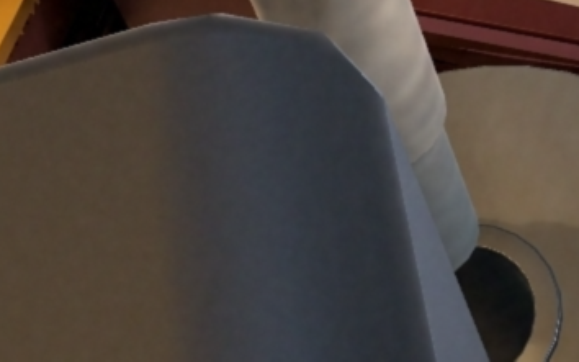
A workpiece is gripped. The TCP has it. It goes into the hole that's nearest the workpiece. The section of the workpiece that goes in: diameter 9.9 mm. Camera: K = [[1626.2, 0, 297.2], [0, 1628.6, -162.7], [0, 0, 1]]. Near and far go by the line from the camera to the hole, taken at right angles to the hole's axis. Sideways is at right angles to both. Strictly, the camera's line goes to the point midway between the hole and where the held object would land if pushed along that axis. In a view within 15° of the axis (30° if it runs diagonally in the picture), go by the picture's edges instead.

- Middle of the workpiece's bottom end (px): x=429, y=240
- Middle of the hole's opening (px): x=460, y=315
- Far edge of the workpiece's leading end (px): x=406, y=203
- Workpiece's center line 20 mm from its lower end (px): x=376, y=110
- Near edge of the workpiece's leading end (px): x=453, y=279
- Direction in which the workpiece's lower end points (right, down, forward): [0.28, 0.72, 0.64]
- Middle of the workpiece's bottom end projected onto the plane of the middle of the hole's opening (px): x=437, y=253
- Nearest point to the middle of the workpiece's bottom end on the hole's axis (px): x=452, y=303
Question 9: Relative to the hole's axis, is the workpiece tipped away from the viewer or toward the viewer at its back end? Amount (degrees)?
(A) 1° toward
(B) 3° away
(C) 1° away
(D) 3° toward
B
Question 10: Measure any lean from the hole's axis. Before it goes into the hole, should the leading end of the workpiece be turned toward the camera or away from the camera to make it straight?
away
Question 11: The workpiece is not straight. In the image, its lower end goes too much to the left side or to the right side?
left
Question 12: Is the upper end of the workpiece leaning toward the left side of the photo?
No
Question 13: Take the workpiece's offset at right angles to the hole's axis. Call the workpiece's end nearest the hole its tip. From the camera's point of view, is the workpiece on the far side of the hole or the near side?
The far side
